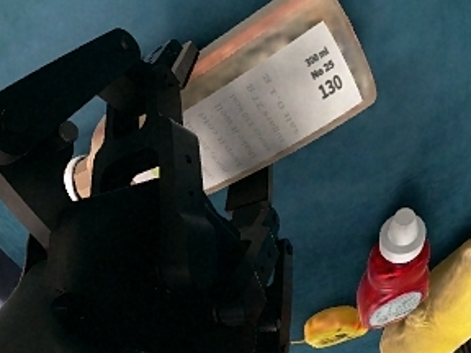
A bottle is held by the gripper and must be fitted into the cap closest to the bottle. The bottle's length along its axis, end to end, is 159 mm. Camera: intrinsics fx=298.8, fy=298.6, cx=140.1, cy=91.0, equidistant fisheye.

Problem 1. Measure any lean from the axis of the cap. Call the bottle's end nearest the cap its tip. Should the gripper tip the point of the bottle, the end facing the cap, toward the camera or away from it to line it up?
Toward the camera
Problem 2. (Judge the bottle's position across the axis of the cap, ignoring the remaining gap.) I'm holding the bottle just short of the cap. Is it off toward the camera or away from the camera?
It's off toward the camera.
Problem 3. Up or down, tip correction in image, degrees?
Up 10°
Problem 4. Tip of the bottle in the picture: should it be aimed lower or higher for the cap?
higher
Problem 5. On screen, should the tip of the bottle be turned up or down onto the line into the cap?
up
